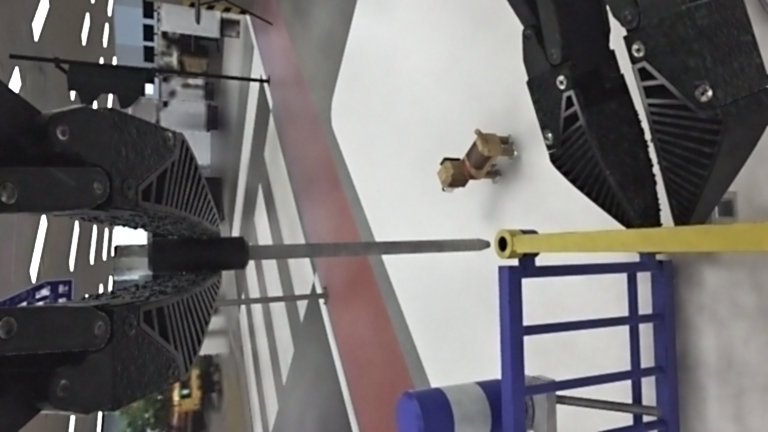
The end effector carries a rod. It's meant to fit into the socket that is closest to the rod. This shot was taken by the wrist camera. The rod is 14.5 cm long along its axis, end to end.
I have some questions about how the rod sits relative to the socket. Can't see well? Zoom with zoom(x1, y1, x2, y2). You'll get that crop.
zoom(420, 190, 520, 290)
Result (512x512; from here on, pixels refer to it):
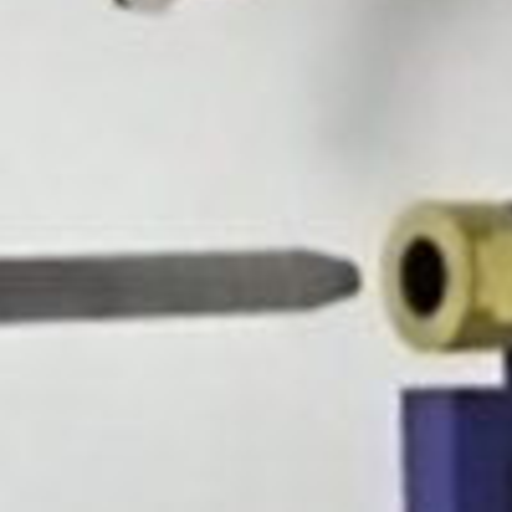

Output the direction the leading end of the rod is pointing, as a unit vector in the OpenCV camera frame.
[0.92, -0.01, 0.39]

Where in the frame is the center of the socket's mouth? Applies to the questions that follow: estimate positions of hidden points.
x=422, y=277

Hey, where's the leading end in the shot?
x=351, y=278

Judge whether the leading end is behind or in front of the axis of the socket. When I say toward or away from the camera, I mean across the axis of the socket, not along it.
Behind

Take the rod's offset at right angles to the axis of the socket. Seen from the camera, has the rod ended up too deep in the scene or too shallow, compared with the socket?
Too deep

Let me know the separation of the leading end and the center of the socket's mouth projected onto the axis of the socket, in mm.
6.5

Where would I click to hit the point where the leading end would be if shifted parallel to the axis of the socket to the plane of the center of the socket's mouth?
x=411, y=277

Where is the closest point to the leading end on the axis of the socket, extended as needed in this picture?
x=362, y=278

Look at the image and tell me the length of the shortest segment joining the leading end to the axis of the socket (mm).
1.7
